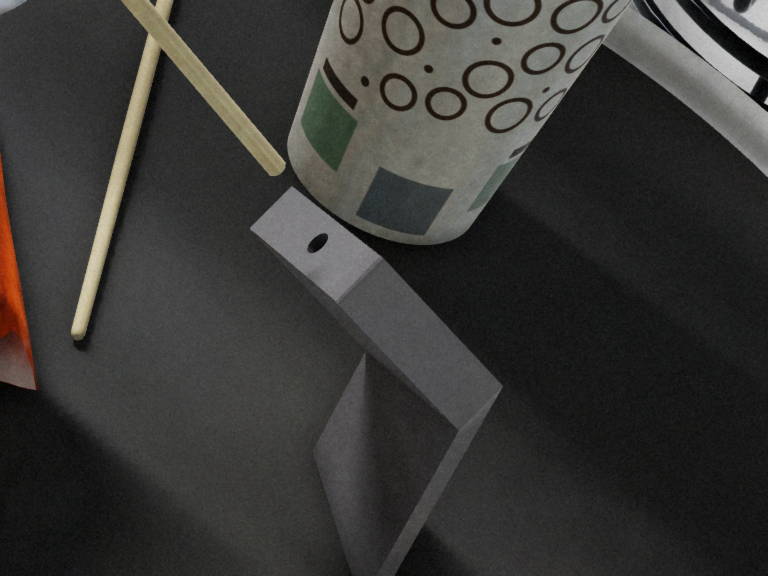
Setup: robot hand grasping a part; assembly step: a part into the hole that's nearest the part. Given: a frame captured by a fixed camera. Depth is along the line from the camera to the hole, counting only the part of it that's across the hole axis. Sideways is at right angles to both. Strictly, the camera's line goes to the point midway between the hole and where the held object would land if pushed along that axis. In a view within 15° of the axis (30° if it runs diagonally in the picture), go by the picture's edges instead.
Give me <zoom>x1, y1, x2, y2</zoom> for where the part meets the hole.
<zoom>190, 80, 390, 280</zoom>
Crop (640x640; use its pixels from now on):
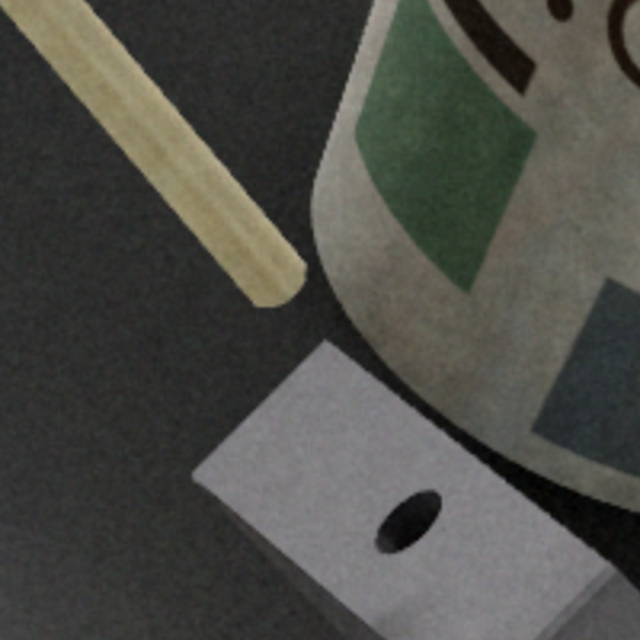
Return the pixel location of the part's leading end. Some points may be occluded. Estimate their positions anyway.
(283, 288)
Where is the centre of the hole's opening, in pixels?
(408, 522)
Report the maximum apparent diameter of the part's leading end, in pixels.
65
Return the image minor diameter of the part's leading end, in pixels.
32
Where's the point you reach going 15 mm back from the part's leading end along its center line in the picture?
(165, 148)
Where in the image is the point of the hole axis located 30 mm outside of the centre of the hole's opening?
(155, 255)
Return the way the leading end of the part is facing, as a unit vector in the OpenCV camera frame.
[0.55, 0.65, 0.53]
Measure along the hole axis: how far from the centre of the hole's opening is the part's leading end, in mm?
21 mm
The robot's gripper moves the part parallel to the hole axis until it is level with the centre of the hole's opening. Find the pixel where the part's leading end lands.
(459, 475)
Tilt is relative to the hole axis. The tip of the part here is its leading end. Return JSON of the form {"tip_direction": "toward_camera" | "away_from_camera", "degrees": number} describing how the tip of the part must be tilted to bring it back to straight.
{"tip_direction": "toward_camera", "degrees": 3}
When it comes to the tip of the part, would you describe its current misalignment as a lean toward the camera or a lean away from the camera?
Away
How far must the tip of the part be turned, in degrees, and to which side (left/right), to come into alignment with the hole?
3 degrees, right
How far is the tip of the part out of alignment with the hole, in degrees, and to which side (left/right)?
3 degrees, left
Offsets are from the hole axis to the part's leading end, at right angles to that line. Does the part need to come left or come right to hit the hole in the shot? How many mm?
Left, 5 mm
